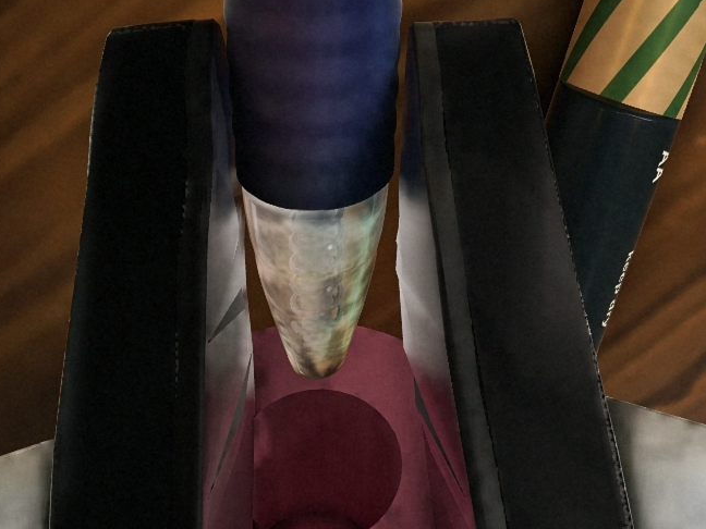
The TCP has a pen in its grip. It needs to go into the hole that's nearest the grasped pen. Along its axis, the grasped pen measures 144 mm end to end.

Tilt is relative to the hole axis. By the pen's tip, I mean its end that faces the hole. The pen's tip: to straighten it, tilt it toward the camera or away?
Away, by 5°.

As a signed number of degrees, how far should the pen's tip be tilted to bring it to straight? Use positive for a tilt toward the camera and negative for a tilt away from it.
-5°

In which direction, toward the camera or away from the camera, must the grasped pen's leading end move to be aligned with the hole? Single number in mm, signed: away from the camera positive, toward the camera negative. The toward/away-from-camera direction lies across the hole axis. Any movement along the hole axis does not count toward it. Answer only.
-6.9

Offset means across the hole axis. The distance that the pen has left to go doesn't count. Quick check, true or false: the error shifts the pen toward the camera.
False

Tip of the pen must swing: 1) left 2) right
1

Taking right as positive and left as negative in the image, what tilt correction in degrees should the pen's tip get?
-2°
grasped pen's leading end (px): [317, 364]
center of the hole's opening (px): [318, 462]
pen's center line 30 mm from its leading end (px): [312, 15]
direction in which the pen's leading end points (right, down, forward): [0.00, 0.85, 0.53]
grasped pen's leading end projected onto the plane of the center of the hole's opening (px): [317, 385]
